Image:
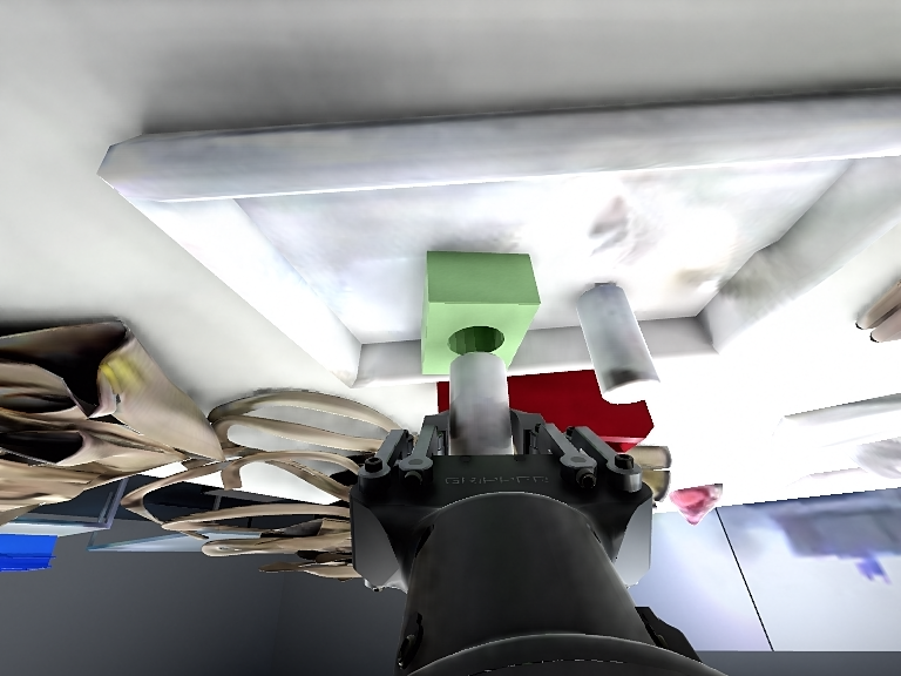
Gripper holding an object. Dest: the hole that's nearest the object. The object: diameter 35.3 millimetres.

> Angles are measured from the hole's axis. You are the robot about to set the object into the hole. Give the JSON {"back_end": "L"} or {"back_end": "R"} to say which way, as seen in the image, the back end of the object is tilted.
{"back_end": "L"}
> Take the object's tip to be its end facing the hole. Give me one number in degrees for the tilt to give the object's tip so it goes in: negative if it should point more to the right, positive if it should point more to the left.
+3°
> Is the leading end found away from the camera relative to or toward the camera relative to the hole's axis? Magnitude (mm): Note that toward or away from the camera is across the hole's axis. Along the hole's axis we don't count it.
Away, 1.8 mm
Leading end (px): (477, 363)
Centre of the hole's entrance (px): (475, 341)
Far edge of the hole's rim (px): (477, 355)
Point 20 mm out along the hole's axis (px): (478, 368)
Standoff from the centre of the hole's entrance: 15.3 mm
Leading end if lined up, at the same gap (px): (478, 362)
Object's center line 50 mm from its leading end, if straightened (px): (485, 440)
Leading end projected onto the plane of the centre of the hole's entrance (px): (474, 343)
